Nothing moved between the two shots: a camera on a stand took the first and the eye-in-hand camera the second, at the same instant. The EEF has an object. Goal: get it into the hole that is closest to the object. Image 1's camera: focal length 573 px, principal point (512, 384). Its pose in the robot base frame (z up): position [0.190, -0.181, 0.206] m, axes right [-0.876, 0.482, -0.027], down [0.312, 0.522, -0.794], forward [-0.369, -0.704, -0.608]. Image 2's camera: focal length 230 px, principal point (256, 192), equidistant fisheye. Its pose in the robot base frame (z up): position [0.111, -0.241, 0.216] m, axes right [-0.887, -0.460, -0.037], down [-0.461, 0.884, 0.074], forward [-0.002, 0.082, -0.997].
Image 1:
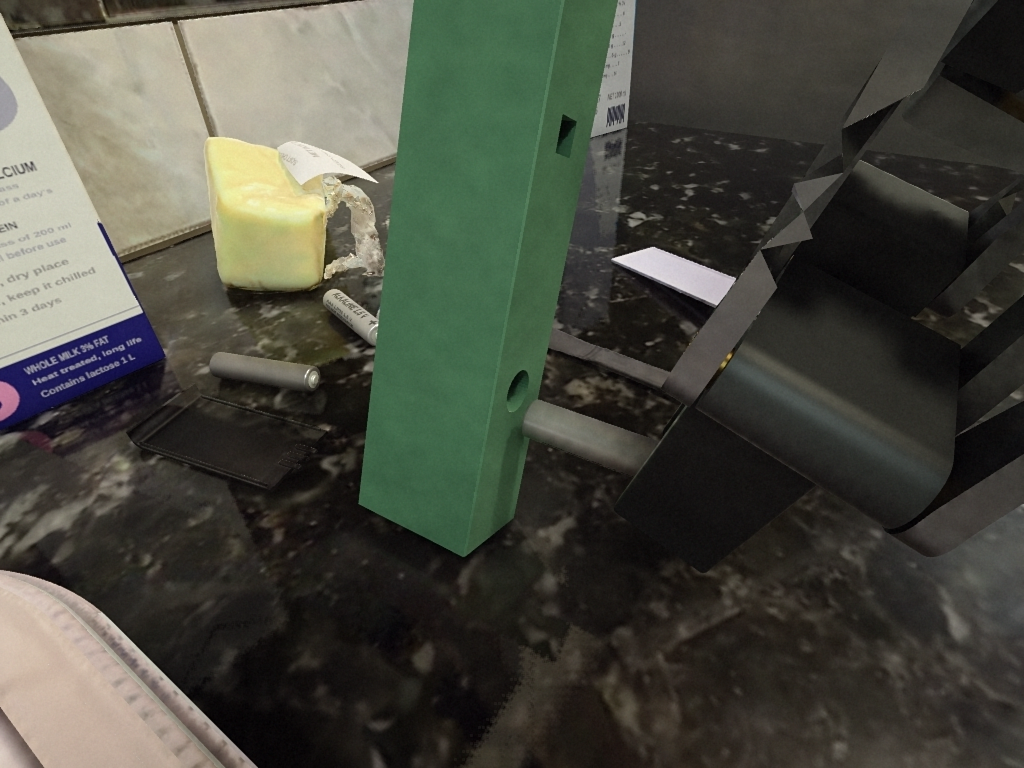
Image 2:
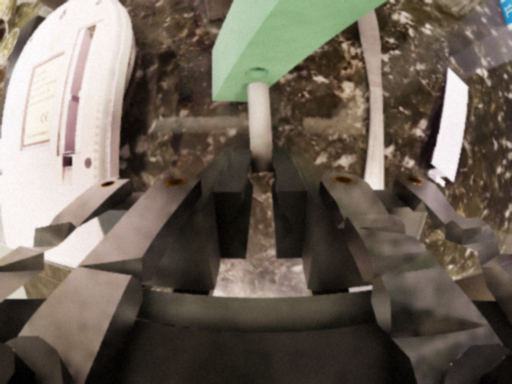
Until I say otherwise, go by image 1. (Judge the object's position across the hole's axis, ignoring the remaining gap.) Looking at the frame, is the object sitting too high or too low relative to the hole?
Too low

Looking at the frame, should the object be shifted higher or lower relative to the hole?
Higher

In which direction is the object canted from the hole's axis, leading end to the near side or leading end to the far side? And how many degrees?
0°

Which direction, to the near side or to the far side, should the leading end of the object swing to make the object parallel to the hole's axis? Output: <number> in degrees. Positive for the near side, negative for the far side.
0

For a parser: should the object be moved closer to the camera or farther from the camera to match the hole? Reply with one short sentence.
It should be moved closer to the camera.

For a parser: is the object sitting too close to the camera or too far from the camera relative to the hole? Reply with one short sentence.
It is too far from the camera.

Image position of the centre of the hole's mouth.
(517, 391)

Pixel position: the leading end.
(529, 417)

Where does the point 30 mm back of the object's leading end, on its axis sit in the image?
(639, 457)

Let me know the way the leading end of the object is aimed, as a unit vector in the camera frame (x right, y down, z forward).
[-0.86, -0.29, 0.42]

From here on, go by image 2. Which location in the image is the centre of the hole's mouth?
(256, 72)

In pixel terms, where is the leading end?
(257, 84)

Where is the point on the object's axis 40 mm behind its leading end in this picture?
(262, 165)

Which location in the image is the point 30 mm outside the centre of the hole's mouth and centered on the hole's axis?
(260, 134)

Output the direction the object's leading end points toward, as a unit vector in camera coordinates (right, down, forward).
[-0.05, -1.00, -0.07]

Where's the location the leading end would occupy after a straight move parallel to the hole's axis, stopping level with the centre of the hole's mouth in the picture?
(257, 79)

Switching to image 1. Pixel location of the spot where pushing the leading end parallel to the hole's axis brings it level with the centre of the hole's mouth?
(518, 413)
